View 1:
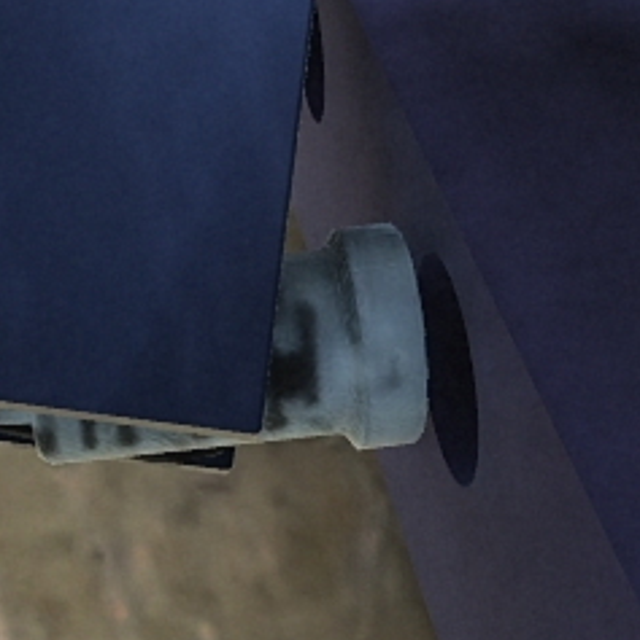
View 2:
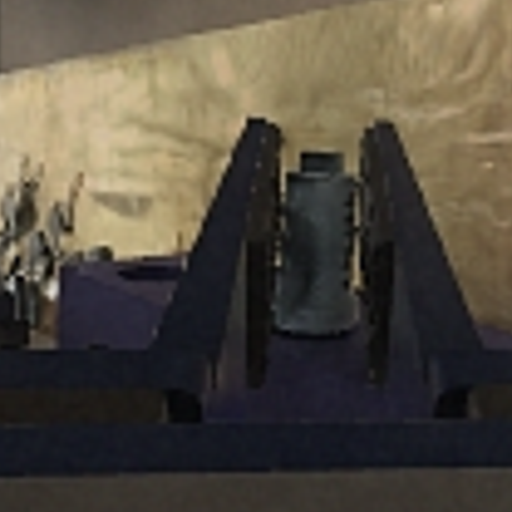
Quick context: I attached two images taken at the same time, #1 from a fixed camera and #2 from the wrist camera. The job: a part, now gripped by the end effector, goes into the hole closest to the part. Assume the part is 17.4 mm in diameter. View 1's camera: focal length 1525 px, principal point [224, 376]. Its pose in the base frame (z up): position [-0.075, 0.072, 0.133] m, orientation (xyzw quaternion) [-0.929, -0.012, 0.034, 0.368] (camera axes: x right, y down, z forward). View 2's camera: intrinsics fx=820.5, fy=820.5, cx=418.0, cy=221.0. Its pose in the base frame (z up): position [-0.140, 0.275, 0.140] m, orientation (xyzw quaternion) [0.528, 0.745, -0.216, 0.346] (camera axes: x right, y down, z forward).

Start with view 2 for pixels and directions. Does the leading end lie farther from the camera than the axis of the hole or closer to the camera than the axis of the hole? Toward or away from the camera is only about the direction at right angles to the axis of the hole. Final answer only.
Closer
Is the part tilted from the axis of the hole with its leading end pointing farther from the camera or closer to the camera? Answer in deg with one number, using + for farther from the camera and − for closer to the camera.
+2
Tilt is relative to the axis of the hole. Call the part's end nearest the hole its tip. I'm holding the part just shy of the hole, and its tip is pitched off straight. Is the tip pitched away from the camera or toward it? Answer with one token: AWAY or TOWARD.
AWAY
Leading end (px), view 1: [404, 332]
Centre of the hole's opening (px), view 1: [445, 369]
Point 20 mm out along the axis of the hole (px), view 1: [194, 407]
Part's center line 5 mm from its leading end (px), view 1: [341, 339]
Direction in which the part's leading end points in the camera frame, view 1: [0.99, -0.12, 0.06]
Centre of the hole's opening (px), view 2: [312, 328]
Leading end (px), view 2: [313, 319]
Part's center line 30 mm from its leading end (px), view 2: [321, 169]
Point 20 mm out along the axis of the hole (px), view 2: [317, 231]
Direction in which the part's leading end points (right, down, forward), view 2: [-0.08, 0.98, 0.18]
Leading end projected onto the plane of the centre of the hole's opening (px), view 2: [312, 332]
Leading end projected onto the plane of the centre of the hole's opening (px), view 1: [438, 327]
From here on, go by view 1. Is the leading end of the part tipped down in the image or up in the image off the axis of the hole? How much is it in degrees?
Down, 2 degrees
